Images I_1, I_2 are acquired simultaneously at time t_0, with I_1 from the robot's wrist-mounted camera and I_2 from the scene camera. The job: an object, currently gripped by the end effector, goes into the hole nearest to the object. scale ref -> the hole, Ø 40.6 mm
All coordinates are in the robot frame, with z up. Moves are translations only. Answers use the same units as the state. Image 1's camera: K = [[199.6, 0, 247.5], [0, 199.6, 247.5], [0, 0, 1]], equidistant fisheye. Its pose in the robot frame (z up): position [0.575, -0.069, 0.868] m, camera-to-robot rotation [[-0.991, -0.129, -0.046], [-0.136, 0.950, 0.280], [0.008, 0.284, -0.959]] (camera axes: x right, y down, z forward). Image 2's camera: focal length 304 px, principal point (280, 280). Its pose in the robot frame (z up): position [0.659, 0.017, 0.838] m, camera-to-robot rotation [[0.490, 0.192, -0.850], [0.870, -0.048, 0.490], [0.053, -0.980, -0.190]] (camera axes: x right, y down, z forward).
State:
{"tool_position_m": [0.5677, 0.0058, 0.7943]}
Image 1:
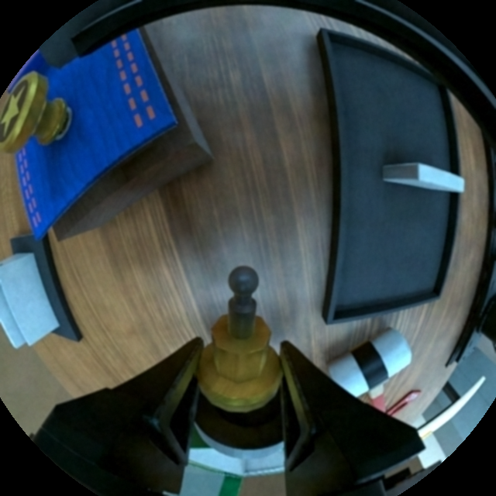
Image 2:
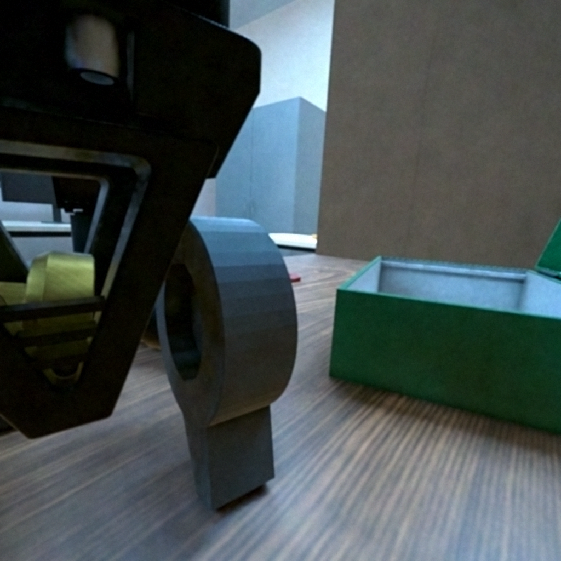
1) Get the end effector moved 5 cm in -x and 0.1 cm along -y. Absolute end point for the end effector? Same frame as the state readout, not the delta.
[0.5177, 0.0048, 0.7943]
